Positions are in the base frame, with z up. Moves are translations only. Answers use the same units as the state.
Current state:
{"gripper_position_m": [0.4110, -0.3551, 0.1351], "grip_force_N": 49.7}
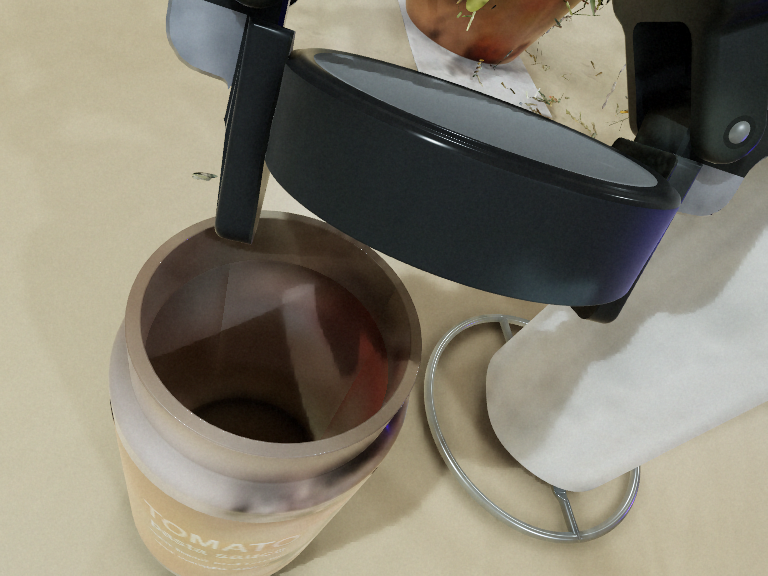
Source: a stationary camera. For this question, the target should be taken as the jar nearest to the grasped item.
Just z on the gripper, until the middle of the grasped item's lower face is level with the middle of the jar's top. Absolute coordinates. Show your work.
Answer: Now at [0.4110, -0.3551, 0.1351]
Move by [0.0000, 0.0000, -0.0350]
x: 0.4110 + 0.0000 = 0.4110
y: -0.3551 + 0.0000 = -0.3551
z: 0.1351 - 0.0350 = 0.1001
Answer: [0.4110, -0.3551, 0.1001]

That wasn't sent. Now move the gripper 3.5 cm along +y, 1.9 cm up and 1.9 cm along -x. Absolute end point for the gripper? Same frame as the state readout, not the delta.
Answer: [0.3920, -0.3201, 0.1541]
